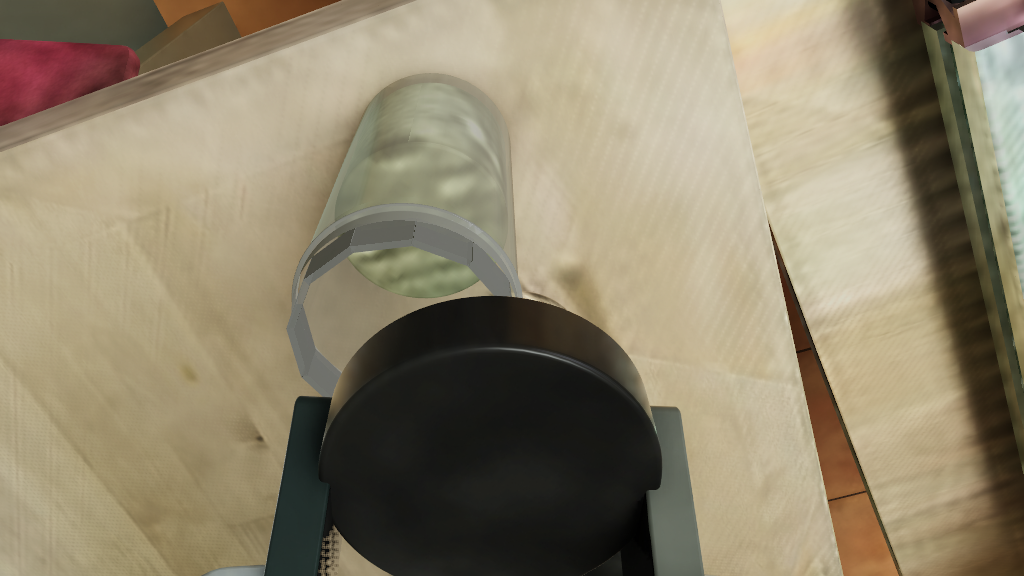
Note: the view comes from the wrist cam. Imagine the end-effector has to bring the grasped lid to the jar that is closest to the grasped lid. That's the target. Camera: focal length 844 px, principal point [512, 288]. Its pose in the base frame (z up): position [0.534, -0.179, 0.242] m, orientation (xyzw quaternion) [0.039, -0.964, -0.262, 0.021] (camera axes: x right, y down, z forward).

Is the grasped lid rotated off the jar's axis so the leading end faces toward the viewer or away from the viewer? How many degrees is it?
toward, 1 deg

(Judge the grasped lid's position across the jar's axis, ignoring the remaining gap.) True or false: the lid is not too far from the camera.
True

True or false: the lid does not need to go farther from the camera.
False

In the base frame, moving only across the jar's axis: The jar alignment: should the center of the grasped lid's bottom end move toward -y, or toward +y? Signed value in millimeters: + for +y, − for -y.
6

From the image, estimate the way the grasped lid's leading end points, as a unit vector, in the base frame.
[0.02, -0.02, -1.00]

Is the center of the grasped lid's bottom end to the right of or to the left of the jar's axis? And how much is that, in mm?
right, 16 mm

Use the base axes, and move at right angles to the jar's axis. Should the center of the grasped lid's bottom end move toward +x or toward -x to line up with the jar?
+x
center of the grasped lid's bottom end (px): [490, 428]
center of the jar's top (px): [403, 341]
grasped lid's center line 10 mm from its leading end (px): [491, 473]
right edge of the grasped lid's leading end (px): [646, 438]
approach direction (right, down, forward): [-0.02, -0.51, 0.86]
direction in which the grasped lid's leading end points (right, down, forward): [-0.03, -0.53, 0.85]
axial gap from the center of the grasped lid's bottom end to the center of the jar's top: 31 mm
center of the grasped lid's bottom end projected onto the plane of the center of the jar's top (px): [490, 321]
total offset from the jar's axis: 17 mm
